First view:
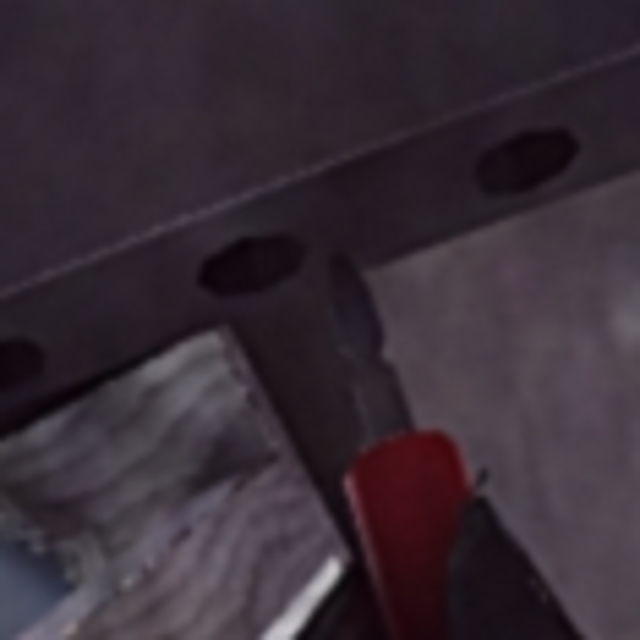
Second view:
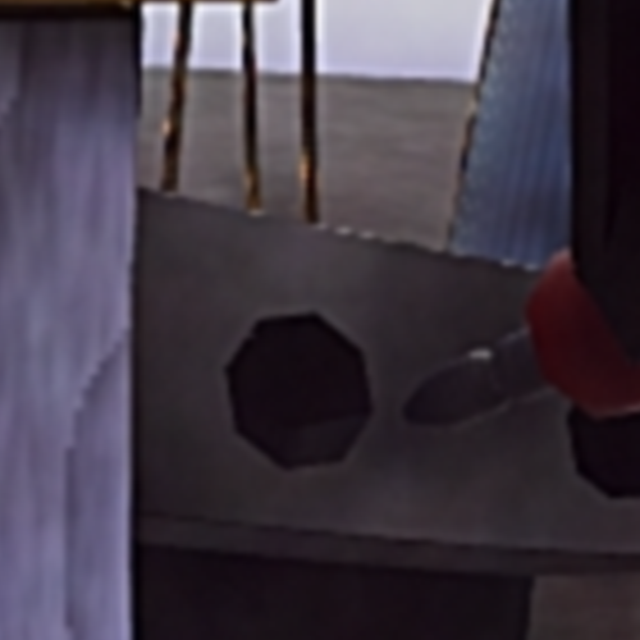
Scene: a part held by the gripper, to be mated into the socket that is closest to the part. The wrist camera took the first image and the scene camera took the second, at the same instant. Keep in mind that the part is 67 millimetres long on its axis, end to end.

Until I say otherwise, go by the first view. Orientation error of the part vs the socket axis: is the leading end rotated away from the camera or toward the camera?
away

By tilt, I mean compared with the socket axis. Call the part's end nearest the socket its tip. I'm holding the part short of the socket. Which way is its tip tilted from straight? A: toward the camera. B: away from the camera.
B
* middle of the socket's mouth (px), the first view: (252, 265)
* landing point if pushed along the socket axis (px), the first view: (331, 239)

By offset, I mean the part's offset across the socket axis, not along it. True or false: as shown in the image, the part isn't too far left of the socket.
True
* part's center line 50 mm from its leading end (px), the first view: (441, 587)
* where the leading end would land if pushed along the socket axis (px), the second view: (401, 415)
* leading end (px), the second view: (413, 412)
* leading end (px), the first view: (336, 255)
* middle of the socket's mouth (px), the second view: (300, 391)
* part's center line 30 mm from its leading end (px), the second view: (583, 340)
